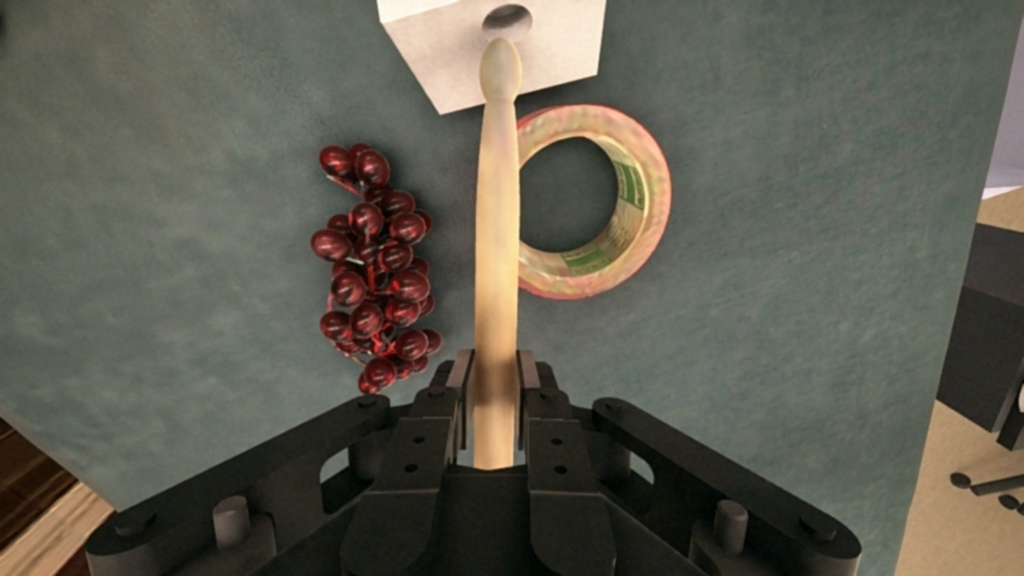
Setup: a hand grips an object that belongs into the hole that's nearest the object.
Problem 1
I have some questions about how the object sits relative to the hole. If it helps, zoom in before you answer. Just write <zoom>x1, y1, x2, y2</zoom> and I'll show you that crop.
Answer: <zoom>410, 0, 650, 240</zoom>
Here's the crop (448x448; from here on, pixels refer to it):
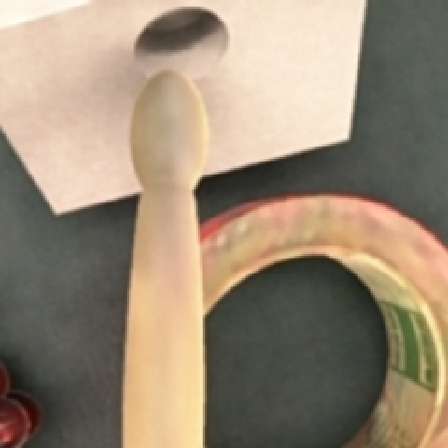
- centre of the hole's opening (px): [181, 48]
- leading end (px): [169, 71]
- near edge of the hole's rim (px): [174, 9]
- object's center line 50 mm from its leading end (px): [164, 347]
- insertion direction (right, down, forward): [-0.17, -0.98, 0.09]
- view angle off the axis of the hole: 50.6 deg
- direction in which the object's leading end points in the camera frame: [0.02, -0.99, -0.17]
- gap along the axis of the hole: 0.0046 m
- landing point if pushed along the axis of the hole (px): [165, 49]
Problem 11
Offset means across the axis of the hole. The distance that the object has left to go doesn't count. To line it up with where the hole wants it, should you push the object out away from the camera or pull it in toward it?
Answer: Push out
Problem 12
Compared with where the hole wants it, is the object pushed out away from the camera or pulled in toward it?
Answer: Pulled in
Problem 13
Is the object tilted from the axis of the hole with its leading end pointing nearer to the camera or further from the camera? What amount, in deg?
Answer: nearer, 13.8 deg
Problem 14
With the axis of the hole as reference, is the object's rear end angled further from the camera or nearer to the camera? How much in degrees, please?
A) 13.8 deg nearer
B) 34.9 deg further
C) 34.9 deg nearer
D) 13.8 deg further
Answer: D
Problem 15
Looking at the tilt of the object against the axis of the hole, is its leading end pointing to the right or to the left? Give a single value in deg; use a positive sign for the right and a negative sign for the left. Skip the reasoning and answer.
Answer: 12.7
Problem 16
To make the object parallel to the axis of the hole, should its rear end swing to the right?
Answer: yes
